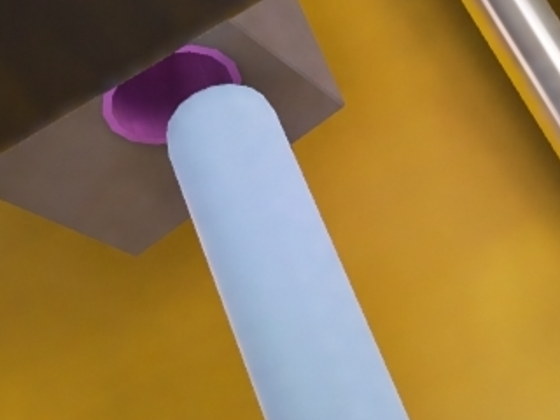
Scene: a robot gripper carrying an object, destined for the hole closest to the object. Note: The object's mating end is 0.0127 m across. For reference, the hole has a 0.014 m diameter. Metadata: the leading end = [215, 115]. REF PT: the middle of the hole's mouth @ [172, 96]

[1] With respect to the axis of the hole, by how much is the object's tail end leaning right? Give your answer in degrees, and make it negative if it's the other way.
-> 1

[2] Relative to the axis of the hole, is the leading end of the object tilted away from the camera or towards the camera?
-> Towards

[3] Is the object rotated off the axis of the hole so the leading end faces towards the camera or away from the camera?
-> Towards

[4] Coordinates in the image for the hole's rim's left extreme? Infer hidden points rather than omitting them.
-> [112, 117]

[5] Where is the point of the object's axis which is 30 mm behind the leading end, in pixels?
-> [307, 346]

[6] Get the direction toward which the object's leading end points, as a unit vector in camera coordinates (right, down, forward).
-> [-0.36, -0.81, 0.46]

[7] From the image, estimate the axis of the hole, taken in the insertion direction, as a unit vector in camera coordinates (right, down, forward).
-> [-0.33, -0.79, 0.51]

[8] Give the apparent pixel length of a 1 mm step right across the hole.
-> 8.9

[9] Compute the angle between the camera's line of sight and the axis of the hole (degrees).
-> 50 degrees

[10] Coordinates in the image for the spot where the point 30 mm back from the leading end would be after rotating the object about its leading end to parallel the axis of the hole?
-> [298, 341]

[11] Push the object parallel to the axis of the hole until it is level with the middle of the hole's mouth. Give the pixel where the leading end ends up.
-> [204, 87]
